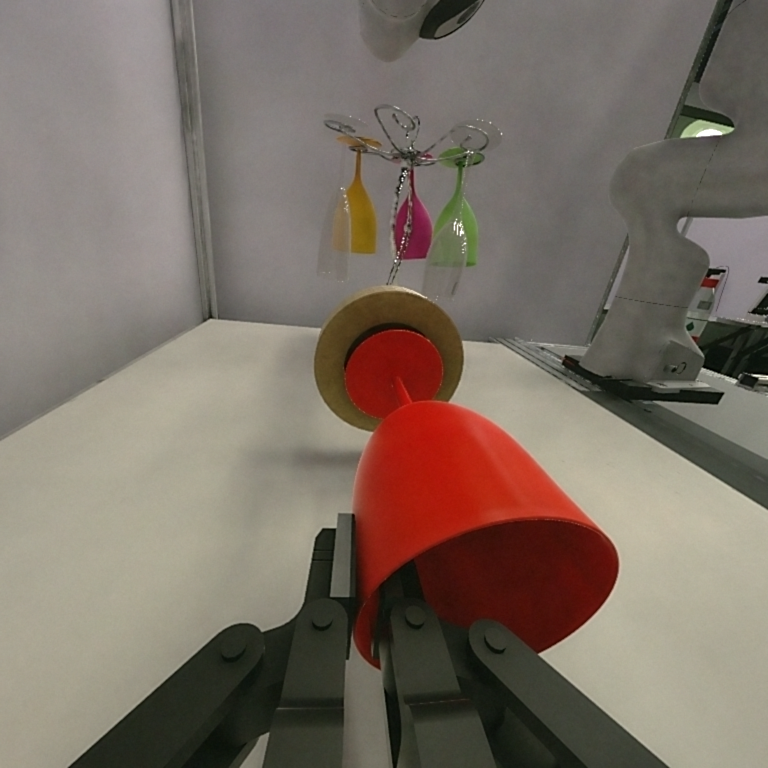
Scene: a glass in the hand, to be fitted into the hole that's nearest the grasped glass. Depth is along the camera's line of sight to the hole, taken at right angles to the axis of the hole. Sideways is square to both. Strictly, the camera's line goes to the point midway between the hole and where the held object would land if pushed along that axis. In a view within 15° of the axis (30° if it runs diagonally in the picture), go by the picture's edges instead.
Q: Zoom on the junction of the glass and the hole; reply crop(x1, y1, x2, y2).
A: crop(170, 280, 620, 730)
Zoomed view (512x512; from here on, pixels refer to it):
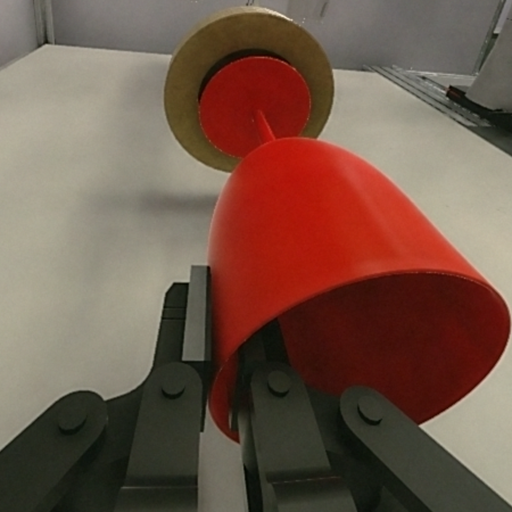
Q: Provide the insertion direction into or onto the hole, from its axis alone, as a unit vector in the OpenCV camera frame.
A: [-0.13, -0.40, 0.91]
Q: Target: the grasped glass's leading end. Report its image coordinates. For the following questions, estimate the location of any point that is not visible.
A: [255, 110]
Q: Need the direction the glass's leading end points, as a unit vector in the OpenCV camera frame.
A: [-0.15, -0.45, 0.88]
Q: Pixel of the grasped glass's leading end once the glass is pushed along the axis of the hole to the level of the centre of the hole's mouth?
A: [251, 101]
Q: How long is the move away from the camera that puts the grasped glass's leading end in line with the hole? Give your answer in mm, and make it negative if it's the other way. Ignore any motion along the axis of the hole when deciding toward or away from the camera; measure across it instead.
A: -0.3
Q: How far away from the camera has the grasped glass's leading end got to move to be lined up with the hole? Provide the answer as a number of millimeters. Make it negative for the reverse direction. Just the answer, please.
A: -0.3
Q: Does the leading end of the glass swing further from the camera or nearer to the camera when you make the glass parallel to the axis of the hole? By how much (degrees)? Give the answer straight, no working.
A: Further, 3 deg
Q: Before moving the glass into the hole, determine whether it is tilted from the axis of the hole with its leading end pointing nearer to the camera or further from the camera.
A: Nearer
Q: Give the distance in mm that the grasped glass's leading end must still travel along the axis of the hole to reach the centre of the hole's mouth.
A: 16.5 mm
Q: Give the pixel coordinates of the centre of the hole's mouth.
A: [251, 101]
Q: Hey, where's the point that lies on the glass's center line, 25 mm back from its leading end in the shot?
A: [262, 127]
